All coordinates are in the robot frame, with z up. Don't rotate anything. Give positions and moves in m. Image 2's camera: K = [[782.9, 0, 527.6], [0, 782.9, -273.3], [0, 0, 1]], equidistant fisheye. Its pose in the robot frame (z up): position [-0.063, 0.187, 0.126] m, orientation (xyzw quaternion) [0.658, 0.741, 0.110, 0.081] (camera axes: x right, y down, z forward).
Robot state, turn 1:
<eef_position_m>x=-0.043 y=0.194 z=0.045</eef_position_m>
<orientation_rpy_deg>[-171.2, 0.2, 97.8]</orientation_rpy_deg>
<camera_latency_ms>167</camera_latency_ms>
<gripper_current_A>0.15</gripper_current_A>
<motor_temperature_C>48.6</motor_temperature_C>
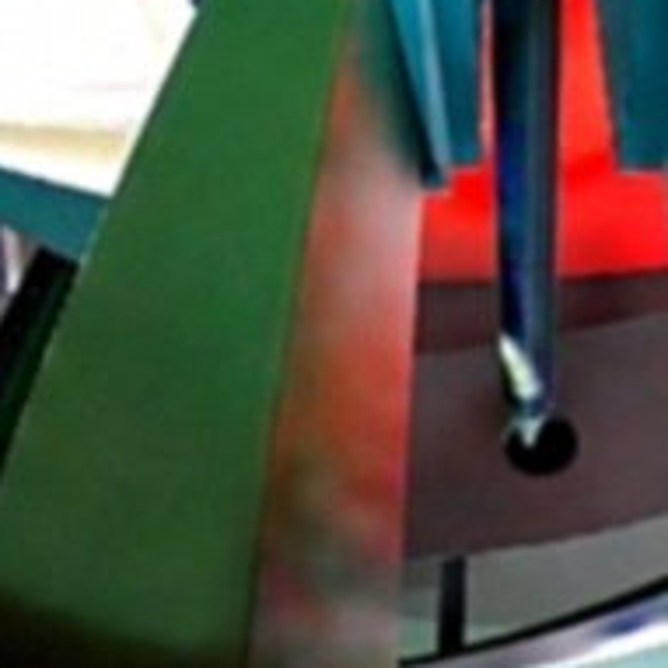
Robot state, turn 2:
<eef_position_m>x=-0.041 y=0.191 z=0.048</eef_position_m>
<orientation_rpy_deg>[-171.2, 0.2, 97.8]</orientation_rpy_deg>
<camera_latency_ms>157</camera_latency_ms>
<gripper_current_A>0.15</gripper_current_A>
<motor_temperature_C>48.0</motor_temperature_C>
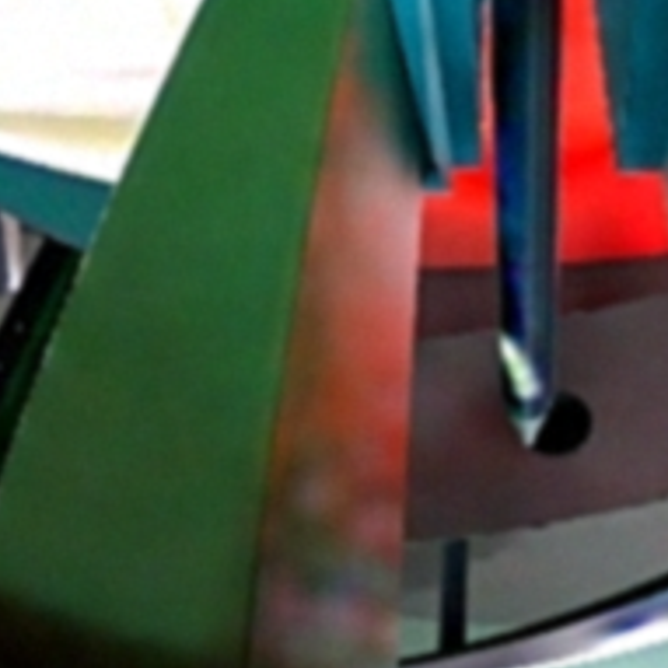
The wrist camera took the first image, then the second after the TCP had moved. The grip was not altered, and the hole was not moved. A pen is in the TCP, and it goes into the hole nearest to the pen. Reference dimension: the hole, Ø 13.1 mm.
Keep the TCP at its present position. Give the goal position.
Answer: x=-0.041 y=0.191 z=0.048

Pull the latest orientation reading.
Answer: [-171.2, 0.2, 97.8]
